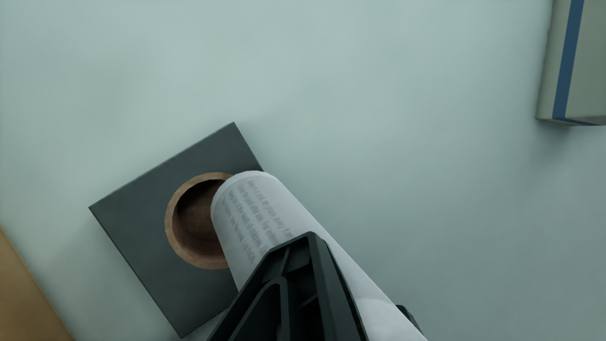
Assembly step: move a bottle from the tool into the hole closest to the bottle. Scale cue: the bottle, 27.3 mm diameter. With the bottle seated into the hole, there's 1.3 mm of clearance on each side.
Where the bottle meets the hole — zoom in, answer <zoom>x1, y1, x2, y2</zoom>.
<zoom>130, 40, 380, 290</zoom>
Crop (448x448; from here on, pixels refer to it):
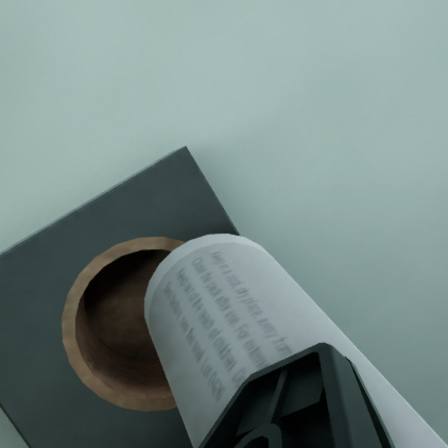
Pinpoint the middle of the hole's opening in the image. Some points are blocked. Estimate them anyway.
(154, 324)
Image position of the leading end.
(213, 297)
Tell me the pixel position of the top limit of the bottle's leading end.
(216, 231)
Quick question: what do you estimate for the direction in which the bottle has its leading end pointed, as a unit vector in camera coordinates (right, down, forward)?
[-0.34, -0.29, 0.90]
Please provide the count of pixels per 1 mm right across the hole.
5.2
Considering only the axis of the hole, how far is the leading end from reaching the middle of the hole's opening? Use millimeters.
Hard to tell from nearly end-on: about 0 to 11 mm. A look from the side would settle it.
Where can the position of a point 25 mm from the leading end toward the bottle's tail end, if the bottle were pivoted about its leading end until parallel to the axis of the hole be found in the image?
(230, 321)
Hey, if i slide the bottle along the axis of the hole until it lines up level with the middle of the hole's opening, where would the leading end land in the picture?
(210, 293)
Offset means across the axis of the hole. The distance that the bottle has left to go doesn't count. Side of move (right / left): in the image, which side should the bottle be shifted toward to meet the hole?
Left
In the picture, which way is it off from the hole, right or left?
right
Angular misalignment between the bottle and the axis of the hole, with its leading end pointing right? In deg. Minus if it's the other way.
-7
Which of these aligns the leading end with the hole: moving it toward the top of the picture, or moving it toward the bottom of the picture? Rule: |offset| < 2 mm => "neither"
down
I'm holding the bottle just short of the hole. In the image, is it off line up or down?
up
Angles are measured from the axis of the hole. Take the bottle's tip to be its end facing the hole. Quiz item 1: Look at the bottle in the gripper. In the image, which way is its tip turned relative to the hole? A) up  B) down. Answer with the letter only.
A
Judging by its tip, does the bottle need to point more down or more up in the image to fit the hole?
down
